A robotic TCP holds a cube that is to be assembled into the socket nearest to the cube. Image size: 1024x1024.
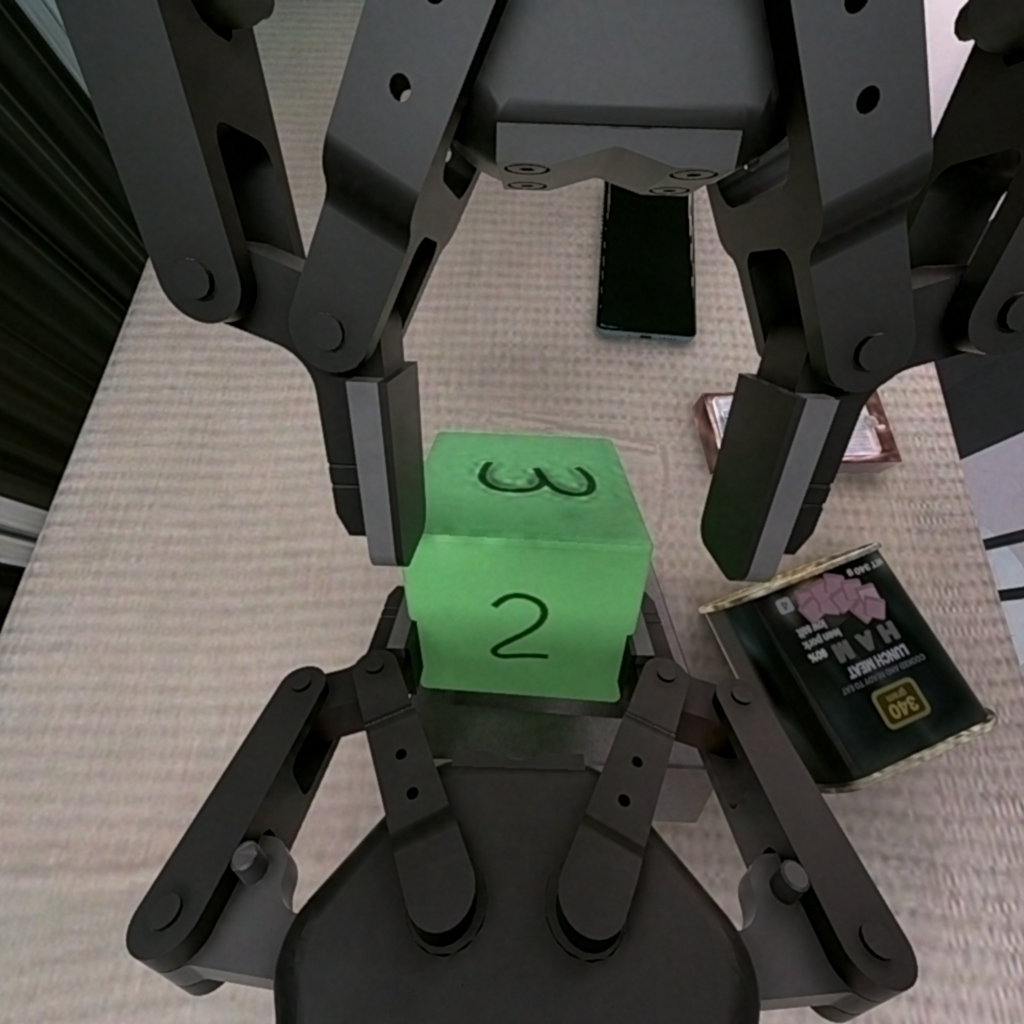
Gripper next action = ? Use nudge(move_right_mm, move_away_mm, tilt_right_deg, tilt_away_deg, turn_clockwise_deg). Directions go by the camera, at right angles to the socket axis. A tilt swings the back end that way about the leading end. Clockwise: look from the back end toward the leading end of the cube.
nudge(8.2, 6.9, 0, -1, 1)
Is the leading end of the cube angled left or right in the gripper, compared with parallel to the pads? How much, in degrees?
0°
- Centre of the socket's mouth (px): (537, 634)
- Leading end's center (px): (519, 620)
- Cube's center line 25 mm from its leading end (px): (520, 575)
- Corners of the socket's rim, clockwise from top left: (466, 573), (608, 577), (638, 718), (440, 711)
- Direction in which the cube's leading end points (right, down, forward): [-0.01, 0.84, 0.54]
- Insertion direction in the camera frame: [0.00, 0.83, 0.55]
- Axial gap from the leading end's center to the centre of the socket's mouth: 15.7 mm
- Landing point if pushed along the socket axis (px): (519, 645)
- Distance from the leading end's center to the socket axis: 10.7 mm
